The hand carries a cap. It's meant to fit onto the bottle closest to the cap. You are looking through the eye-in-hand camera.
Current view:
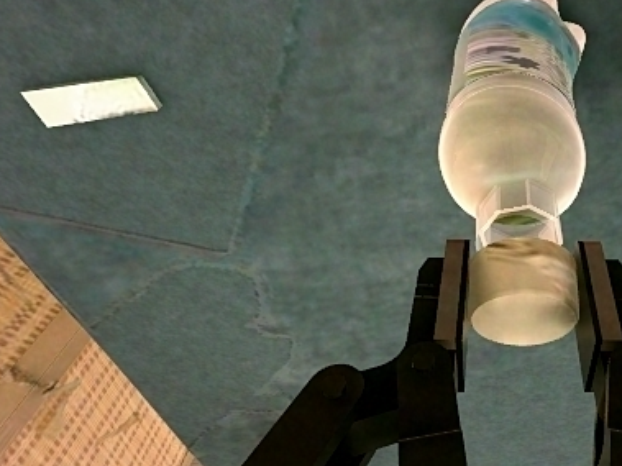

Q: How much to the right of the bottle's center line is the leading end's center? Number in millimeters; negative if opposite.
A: -0.1
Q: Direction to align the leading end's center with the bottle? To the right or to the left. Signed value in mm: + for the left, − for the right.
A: -0.1
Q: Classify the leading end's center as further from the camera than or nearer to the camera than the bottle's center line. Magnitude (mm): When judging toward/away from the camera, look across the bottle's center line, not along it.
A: Further, 2.9 mm
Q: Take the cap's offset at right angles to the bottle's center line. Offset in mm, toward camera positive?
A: -2.9 mm
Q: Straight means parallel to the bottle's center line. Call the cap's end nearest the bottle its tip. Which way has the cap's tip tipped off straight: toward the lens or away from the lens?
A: Toward the lens, by 10°.
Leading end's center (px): [522, 270]
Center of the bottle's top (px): [521, 237]
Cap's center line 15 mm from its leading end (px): [523, 315]
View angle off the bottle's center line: 42°
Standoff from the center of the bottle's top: 10.9 mm
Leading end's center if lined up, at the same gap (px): [522, 263]
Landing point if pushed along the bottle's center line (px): [521, 244]
